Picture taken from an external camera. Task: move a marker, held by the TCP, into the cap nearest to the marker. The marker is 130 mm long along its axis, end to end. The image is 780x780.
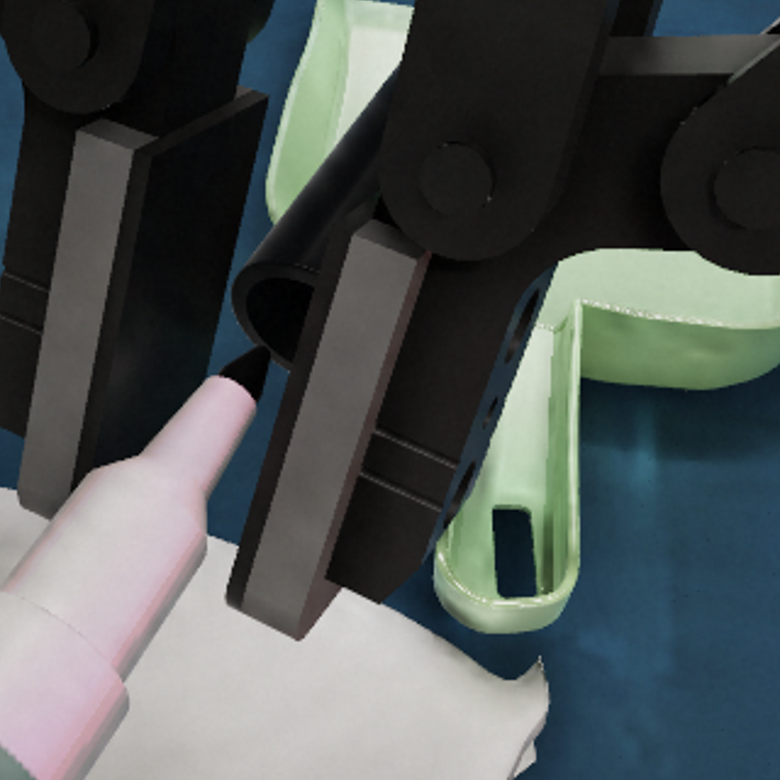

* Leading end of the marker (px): [263, 351]
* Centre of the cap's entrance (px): [304, 327]
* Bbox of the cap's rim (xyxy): [245, 277, 364, 375]
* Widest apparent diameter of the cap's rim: 132 px
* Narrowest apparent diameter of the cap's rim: 76 px
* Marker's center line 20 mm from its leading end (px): [144, 518]
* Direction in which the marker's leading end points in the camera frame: [0.51, -0.67, 0.54]
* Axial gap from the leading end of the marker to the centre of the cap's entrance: 8.8 mm
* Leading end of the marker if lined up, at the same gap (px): [260, 393]
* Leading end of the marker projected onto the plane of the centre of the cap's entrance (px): [309, 284]
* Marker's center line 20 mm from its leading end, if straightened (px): [147, 522]
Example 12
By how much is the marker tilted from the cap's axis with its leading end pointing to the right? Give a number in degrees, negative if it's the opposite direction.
1
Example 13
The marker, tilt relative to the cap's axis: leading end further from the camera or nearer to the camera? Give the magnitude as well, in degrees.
1° further
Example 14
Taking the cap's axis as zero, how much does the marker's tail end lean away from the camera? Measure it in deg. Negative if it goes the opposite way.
-1
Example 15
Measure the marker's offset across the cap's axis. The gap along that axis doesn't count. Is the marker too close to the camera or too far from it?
Too close
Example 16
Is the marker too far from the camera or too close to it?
Too close to the camera, by 5.9 mm.
